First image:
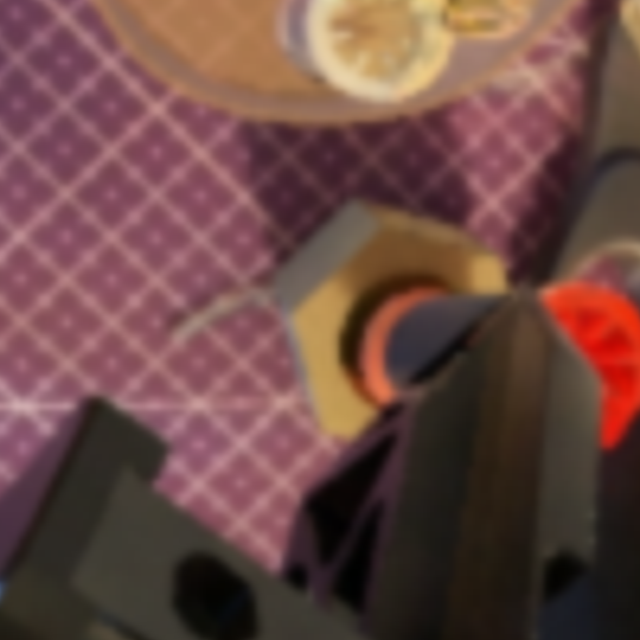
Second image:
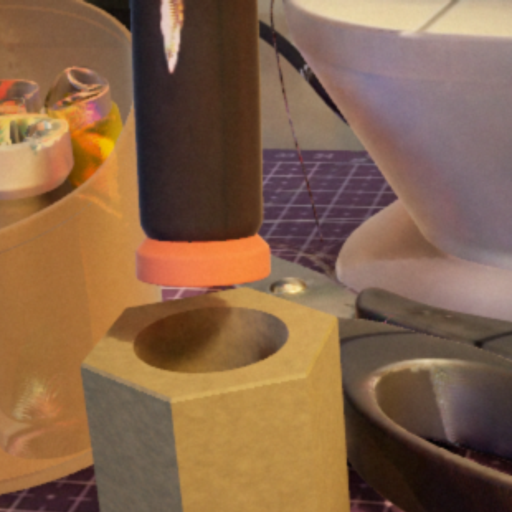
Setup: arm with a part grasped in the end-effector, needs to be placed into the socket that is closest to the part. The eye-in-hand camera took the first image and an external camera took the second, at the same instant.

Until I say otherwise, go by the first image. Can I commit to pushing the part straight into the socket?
Not yet. Tilt the part's tail end 10° left and 10° toward the bottom of the picture, pivoting on its leading end. Then push it straight in.
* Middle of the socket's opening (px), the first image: (412, 345)
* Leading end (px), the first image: (423, 355)
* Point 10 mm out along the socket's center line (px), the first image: (423, 359)
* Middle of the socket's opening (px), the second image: (211, 338)
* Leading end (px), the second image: (203, 276)
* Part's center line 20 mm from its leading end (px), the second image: (198, 133)
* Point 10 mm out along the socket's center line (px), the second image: (204, 274)
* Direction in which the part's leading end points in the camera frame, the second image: [0.02, 0.98, 0.19]
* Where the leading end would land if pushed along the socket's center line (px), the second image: (209, 337)
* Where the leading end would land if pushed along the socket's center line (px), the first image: (412, 342)
